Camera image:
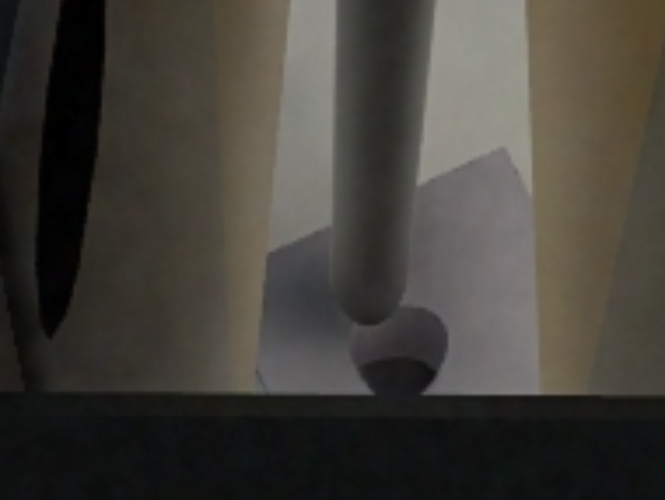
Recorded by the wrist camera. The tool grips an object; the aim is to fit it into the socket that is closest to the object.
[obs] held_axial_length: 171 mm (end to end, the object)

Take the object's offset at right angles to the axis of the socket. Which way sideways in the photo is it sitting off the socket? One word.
left
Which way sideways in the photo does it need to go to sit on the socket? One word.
right
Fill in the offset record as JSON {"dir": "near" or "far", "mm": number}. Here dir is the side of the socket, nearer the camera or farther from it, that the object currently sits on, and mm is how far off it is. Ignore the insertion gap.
{"dir": "far", "mm": 4.5}
